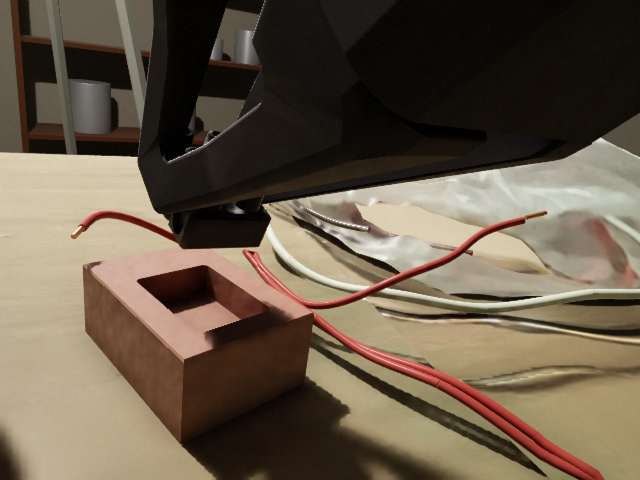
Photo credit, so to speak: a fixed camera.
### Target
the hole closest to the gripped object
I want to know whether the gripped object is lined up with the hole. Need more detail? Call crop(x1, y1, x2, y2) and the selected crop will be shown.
crop(50, 150, 300, 400)
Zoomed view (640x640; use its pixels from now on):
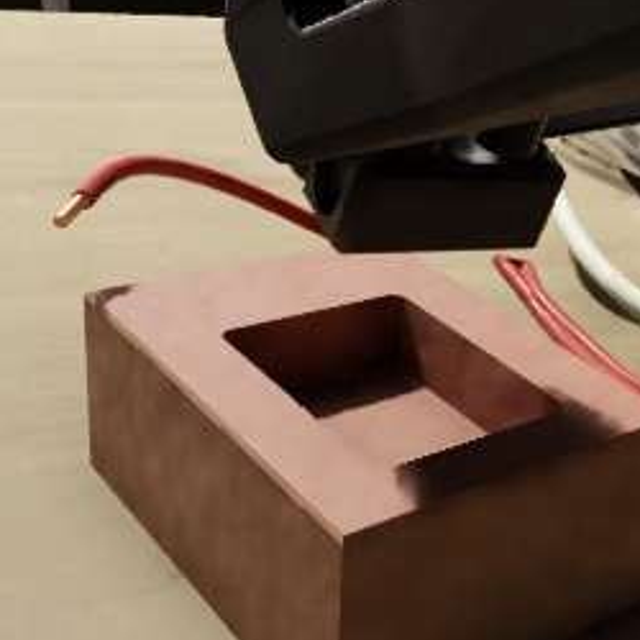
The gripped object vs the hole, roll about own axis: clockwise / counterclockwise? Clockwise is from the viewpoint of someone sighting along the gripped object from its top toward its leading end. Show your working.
Across its leading end, its midline runs from (276, 155) to (475, 160)
Matched to the hole, that would run from (282, 165) to (468, 152)
So it's rolled about 8° clockwise
Answer: Clockwise
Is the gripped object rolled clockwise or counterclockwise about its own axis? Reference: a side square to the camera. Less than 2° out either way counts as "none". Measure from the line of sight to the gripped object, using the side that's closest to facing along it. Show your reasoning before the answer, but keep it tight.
Across its leading end, its midline runs from (276, 155) to (475, 160)
Square to the camera, that would run from (274, 123) to (483, 192)
So it's rolled about 31° counterclockwise
Answer: Counterclockwise
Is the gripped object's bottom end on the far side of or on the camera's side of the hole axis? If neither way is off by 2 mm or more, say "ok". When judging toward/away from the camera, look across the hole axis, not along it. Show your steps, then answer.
Leading end at (381, 158), hole at (389, 369)
Gap along the axis ≈ 24.7 mm
Pushed straight in, it lands at (370, 380)
Its miss has a component of 11.5 px towards the camera
Scale that way ≈ 4.44 px/mm
Offset = 11.5 / 4.44 = 2.6 mm
Answer: Camera's side
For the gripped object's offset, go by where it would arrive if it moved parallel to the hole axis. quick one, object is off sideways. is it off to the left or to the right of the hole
to the left
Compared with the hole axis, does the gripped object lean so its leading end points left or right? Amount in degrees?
Left, 13°
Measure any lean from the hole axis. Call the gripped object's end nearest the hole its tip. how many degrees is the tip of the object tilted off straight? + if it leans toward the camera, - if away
-14°
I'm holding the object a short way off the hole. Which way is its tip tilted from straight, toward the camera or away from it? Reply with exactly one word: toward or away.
away
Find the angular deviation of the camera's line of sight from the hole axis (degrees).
62°
